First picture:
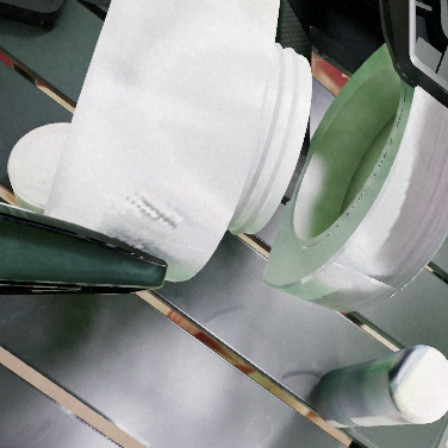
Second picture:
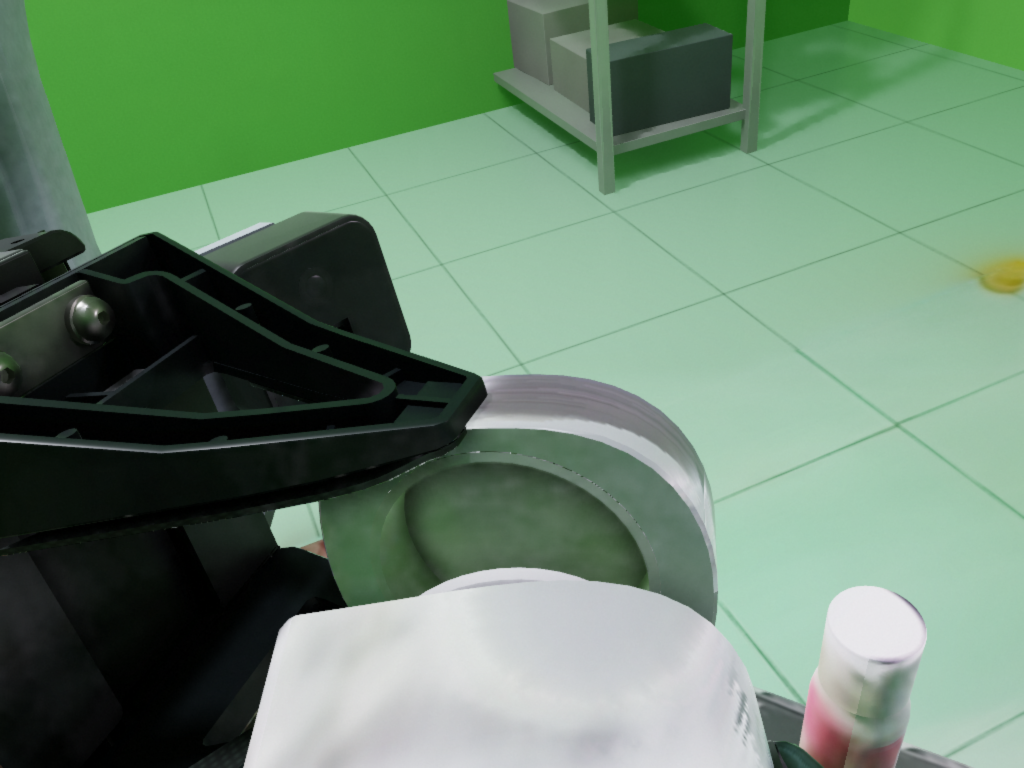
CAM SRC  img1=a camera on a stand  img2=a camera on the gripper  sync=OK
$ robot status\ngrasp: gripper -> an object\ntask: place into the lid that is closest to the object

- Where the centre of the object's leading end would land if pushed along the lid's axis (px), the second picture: [536, 603]
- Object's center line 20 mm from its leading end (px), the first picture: [166, 112]

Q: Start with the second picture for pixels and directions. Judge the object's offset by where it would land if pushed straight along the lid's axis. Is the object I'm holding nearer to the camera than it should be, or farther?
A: It's farther than it should be.

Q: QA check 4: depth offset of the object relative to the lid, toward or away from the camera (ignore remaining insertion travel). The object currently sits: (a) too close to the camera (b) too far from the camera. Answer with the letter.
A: b
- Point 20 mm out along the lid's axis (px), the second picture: [473, 692]
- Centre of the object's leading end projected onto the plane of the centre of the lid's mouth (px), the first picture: [327, 172]
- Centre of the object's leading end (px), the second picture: [517, 673]
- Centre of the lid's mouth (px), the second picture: [510, 577]

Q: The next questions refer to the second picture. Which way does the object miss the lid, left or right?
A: right

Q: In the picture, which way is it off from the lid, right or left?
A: right
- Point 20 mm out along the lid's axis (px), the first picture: [252, 101]

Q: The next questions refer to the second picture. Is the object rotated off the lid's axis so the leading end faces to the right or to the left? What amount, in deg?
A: 12° left
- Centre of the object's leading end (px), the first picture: [272, 143]
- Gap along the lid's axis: 12.6 mm
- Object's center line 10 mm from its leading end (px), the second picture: [518, 741]
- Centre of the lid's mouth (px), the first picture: [342, 150]
